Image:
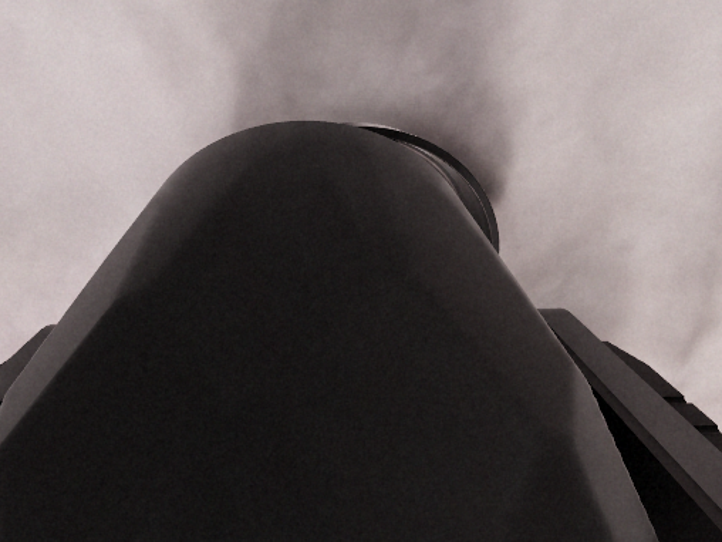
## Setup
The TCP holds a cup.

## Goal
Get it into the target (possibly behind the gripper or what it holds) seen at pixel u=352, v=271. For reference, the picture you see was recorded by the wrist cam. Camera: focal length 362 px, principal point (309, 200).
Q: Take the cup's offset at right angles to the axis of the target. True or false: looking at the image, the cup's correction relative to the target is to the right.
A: True

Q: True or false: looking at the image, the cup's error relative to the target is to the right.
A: False

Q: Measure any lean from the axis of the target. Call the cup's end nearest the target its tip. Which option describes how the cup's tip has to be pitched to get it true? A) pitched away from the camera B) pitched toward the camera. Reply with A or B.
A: A

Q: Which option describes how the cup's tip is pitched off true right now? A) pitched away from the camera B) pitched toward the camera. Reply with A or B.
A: B

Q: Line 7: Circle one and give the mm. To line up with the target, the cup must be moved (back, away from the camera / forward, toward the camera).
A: Back, away from the camera, 10.4 mm
